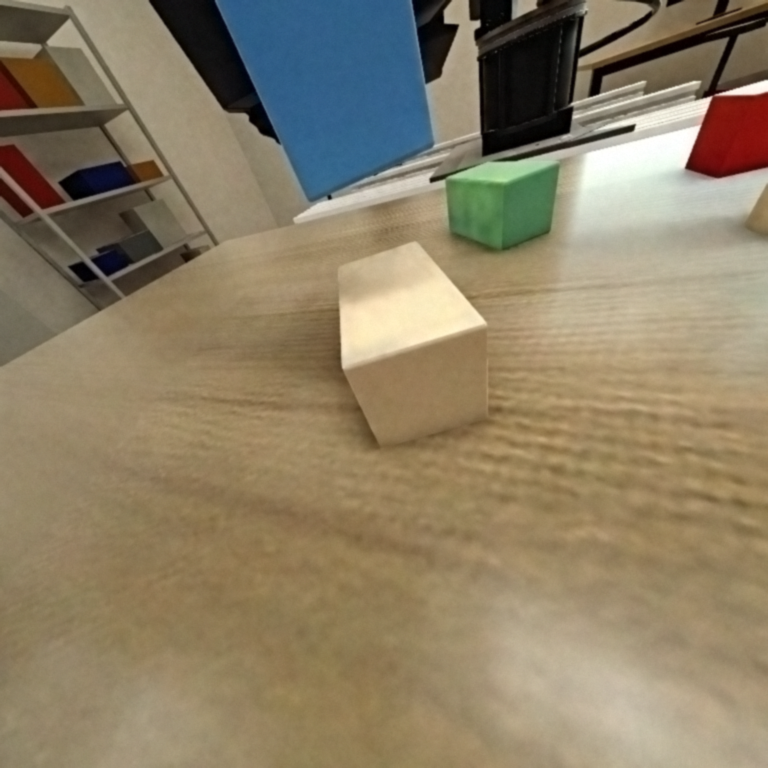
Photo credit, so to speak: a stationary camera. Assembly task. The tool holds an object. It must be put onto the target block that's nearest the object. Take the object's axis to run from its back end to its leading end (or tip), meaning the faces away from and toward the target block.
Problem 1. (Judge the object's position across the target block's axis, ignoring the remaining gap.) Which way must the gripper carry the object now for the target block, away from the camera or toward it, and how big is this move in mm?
Toward the camera, 21.7 mm.

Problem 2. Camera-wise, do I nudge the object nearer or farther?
nearer

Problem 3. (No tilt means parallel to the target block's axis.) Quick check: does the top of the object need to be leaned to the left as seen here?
No.

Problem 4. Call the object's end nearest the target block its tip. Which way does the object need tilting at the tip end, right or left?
Left
